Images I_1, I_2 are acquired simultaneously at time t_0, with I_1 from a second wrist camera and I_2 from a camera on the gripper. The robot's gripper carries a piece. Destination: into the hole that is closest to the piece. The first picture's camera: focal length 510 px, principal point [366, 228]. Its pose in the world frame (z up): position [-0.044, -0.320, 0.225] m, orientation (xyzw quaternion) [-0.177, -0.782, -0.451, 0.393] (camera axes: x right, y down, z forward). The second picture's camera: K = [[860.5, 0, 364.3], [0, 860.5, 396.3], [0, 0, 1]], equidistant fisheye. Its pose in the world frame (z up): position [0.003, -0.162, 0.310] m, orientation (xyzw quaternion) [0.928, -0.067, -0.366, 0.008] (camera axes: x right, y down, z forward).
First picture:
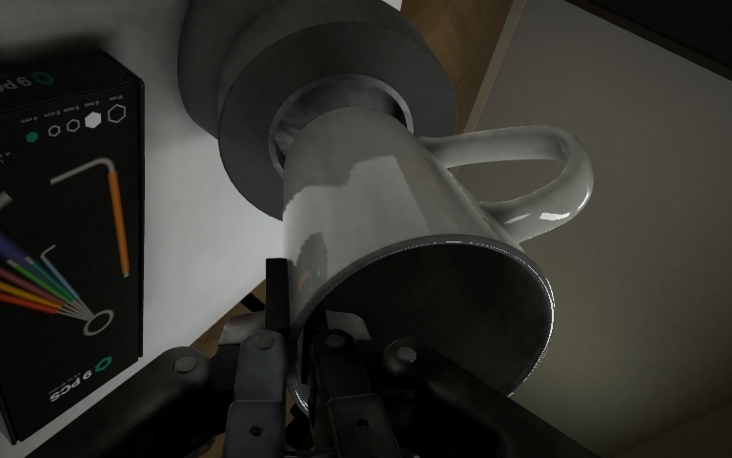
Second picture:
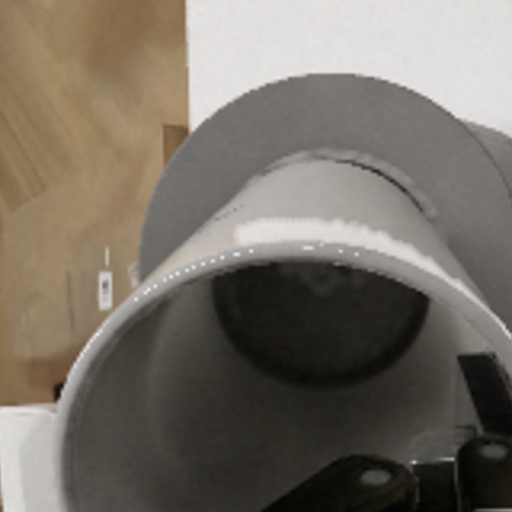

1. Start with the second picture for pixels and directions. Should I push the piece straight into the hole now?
No. Tilt the piece's back end 2° left and 12° toward the top of the picture, pivoting on its leading end. Move the piece 0.7 mm right. Then push it straight in.
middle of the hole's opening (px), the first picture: [342, 142]
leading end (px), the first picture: [352, 173]
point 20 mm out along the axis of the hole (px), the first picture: [348, 163]
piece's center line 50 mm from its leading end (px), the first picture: [373, 223]
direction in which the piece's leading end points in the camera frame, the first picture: [-0.19, -0.52, 0.83]
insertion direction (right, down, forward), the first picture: [-0.20, -0.68, 0.70]
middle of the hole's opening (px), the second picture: [329, 269]
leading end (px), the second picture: [322, 276]
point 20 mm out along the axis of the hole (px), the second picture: [326, 273]
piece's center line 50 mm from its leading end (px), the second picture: [316, 333]
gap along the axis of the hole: 28.0 mm
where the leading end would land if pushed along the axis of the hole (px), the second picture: [327, 269]
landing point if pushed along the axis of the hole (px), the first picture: [343, 142]

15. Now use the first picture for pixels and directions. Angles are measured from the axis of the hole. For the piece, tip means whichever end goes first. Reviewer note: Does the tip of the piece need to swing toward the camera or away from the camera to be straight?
The tip needs to swing 12° toward the camera.

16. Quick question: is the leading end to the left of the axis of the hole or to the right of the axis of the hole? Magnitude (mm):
right, 0.6 mm
